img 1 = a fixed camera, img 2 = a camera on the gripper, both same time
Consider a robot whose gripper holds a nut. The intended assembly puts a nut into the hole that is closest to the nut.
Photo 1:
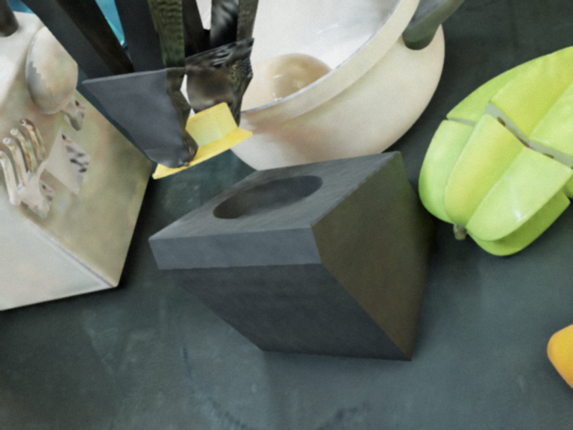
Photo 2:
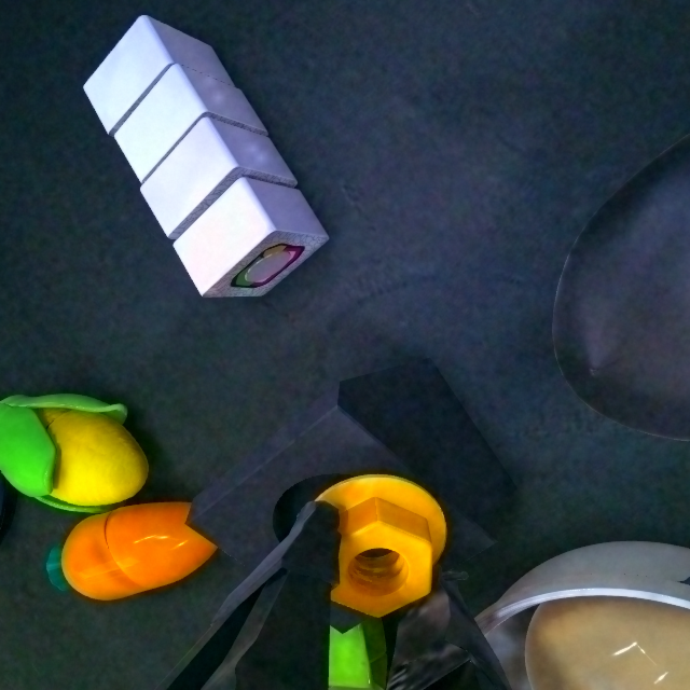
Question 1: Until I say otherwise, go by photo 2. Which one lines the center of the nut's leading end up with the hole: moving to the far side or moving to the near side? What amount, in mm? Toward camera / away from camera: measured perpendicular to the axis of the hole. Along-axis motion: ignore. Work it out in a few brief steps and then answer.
Photo 2: leading end at (373, 534), hole at (339, 525)
Photo 1: leading end at (203, 155), hole at (267, 196)
Let g be the gap along the axis, d the offset away from photo 2's camera, and s the offset to the right in photo 2
s ≈ 8.8 mm
In photo 2 it looks 1.5 mm out along the axis: 0.71 g + 0.7 d - 0.02 s = 1.5
In photo 1 it looks -15.8 mm across the axis (right is positive): 0.99 d - 0.11 s = -15.8
Solving: g = 17.1 mm, d = -15.0 mm
So: 15.0 mm to the far side
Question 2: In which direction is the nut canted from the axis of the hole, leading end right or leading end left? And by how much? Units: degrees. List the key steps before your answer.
Leading end at (373, 534)
10 mm back along its center line: (377, 564)
If it were straight, that would be at (373, 568)
The difference has a component of 3.8 px right
At about 4.48 px/mm, that's 3.8 / 4.48 = 0.8 mm
Its tail end leans asin(0.8 / 10) = 5° that way, so its leading end points left
So: 5° left
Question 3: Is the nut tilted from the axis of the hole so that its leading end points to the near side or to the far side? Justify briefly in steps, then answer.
Leading end at (373, 534)
10 mm back along its center line: (377, 564)
If it were straight, that would be at (373, 568)
The difference has a component of 3.5 px to the near side
At about 3.11 px/mm, that's 3.5 / 3.11 = 1.1 mm
Its tail end leans asin(1.1 / 10) = 6° that way, so its leading end points to the far side
So: Far side
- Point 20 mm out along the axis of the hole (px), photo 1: (249, 135)
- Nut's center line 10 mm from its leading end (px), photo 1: (189, 126)
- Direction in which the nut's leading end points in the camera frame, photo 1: [0.40, 0.89, 0.21]
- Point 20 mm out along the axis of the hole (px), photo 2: (334, 585)
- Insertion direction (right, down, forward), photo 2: [0.05, -0.51, 0.86]
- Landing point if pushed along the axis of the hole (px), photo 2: (374, 485)
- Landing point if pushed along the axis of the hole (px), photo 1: (219, 205)
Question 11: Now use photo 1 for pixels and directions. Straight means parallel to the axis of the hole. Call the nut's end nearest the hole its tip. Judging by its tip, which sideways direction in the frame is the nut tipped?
Right
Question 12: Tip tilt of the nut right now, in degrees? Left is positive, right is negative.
-7°
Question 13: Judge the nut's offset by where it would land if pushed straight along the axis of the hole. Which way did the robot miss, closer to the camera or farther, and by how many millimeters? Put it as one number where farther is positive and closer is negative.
+7.6 mm
